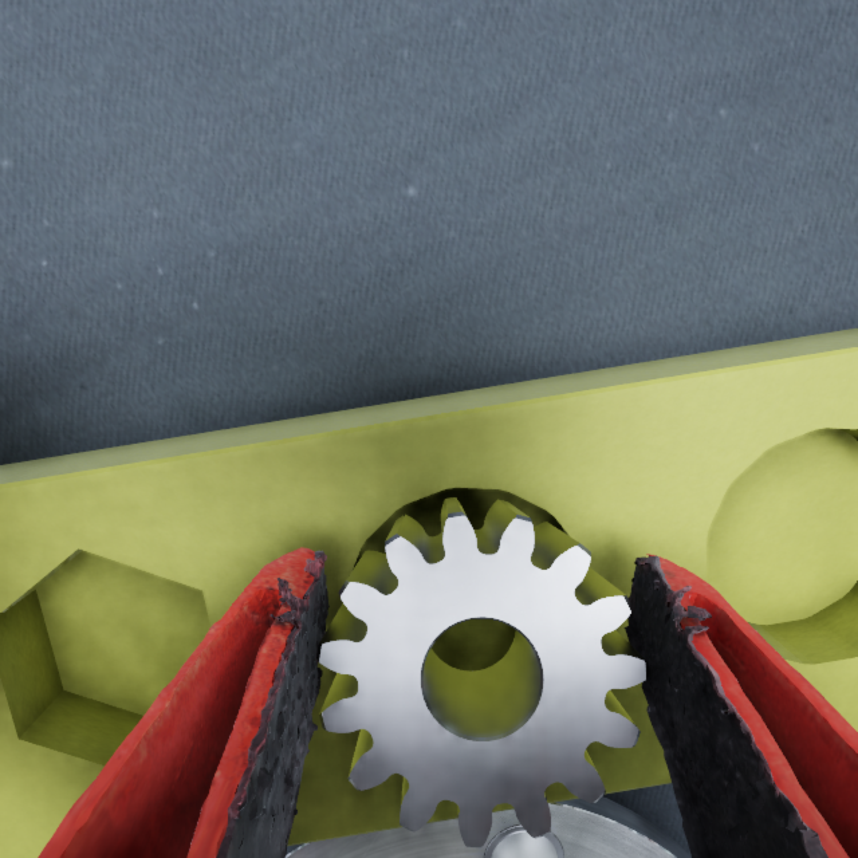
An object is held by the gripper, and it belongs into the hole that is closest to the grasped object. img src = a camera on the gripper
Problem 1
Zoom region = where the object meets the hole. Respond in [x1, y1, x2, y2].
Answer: [230, 398, 690, 858]
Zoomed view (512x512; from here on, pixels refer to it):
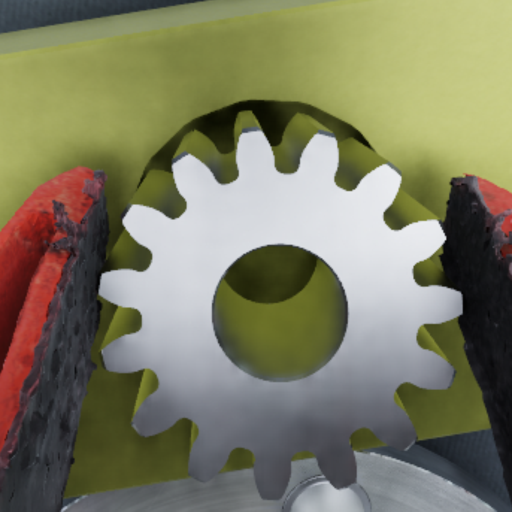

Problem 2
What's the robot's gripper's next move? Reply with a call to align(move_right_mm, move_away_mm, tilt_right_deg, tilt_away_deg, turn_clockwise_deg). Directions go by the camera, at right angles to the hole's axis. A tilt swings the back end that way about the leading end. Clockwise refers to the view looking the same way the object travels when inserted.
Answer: align(0.4, -0.5, 0, 11, 0)

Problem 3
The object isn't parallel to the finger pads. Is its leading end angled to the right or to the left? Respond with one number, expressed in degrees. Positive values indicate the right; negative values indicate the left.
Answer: 0
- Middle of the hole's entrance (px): [266, 233]
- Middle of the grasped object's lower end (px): [267, 252]
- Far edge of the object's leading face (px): [296, 393]
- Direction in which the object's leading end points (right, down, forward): [0.01, 0.03, 1.00]
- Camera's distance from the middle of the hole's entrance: 11.8 cm
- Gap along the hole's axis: 5.2 mm
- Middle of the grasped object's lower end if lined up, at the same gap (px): [269, 248]
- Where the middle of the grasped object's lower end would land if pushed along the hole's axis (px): [263, 236]
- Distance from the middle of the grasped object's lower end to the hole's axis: 0.7 mm
